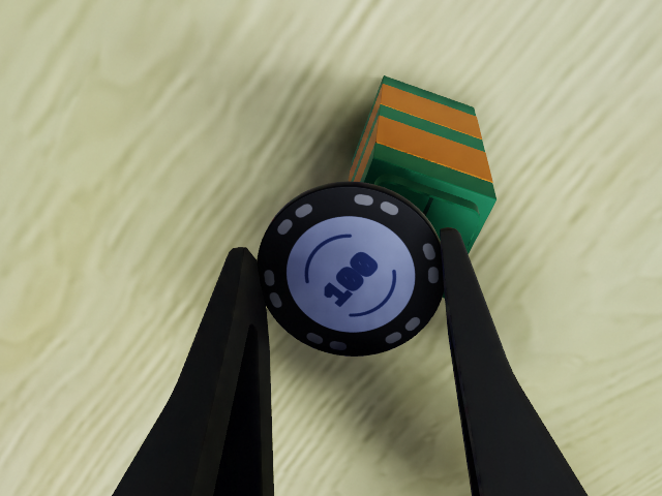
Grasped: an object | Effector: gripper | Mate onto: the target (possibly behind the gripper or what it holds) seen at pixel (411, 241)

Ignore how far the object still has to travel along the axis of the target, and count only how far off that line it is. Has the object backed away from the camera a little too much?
No
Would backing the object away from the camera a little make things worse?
No
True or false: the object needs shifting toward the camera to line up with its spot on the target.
False
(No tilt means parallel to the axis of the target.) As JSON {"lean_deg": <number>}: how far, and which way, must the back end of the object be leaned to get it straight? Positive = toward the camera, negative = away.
{"lean_deg": -8}
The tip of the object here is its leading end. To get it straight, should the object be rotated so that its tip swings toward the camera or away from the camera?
Toward the camera
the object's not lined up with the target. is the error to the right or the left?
to the left
